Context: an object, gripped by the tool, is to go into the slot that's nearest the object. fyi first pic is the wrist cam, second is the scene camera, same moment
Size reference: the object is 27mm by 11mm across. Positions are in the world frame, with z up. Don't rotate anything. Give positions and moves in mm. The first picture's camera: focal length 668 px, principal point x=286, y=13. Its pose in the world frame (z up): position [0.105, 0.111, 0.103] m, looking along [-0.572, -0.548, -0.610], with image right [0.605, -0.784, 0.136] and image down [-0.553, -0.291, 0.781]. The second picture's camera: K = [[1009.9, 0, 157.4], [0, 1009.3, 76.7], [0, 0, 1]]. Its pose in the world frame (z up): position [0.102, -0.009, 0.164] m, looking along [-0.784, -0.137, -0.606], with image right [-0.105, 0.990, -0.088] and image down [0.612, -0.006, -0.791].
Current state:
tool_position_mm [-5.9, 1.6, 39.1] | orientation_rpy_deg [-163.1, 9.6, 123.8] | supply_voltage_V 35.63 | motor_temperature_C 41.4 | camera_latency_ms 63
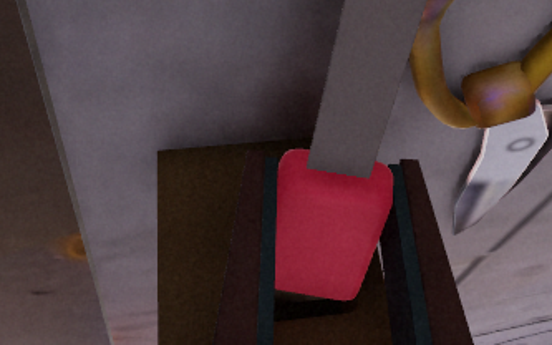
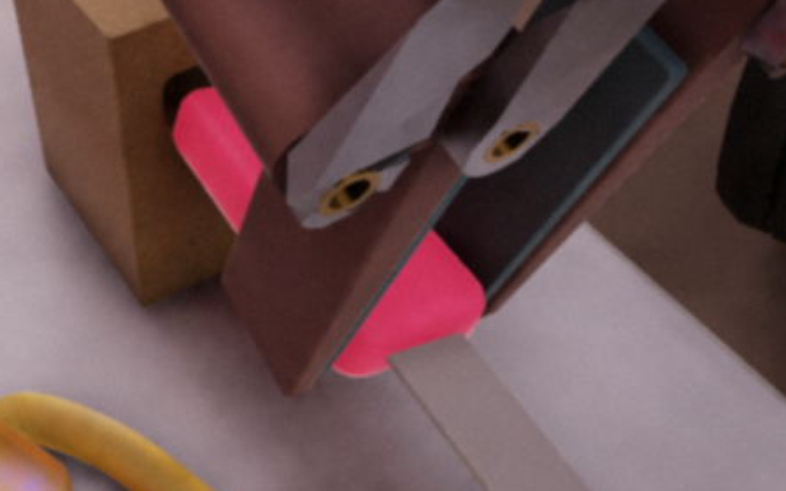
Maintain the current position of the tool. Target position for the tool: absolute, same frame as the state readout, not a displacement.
[-5.9, 1.6, 39.1]
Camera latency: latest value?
63 ms
